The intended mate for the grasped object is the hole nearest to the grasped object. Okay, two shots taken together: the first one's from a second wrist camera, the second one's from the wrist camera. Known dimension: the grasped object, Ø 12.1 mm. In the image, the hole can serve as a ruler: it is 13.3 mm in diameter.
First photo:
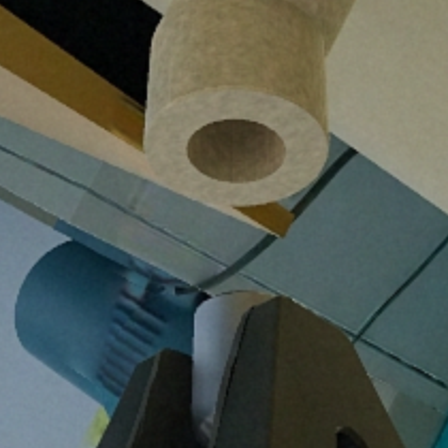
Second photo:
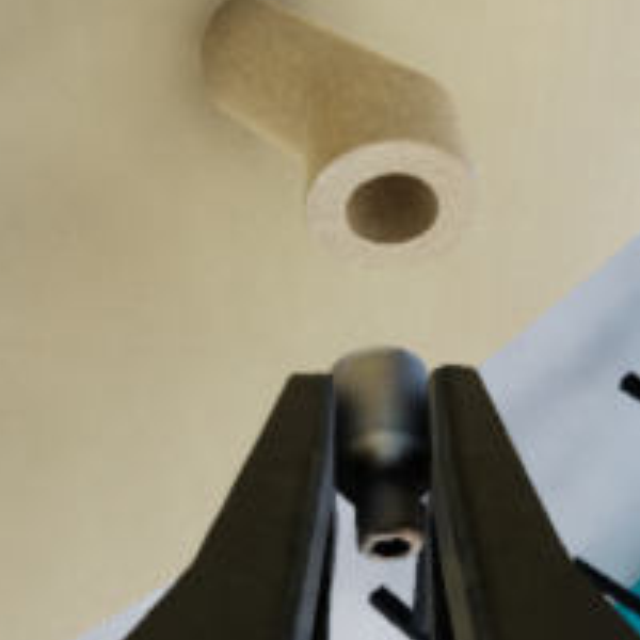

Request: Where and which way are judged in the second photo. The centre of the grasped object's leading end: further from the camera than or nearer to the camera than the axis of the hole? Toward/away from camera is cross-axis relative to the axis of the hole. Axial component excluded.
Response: Further

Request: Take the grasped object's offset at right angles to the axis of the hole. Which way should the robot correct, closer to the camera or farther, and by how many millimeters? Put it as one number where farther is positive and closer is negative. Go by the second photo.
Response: -1.8 mm

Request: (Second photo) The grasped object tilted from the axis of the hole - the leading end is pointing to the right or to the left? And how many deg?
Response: 0°

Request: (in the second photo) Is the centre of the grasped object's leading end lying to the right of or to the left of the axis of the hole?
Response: Left

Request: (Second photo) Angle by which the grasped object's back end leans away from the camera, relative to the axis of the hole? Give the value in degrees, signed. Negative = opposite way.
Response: -1
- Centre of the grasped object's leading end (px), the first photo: [246, 313]
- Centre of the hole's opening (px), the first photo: [236, 152]
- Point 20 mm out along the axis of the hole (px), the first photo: [234, 281]
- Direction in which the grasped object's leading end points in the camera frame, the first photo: [0.01, -0.81, 0.58]
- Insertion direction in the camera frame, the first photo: [0.02, -0.81, 0.59]
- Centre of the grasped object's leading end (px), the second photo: [376, 374]
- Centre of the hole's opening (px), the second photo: [392, 210]
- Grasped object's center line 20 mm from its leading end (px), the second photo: [389, 520]
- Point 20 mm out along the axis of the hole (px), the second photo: [404, 318]
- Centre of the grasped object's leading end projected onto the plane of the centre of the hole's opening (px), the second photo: [364, 222]
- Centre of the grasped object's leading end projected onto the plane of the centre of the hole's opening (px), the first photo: [248, 132]
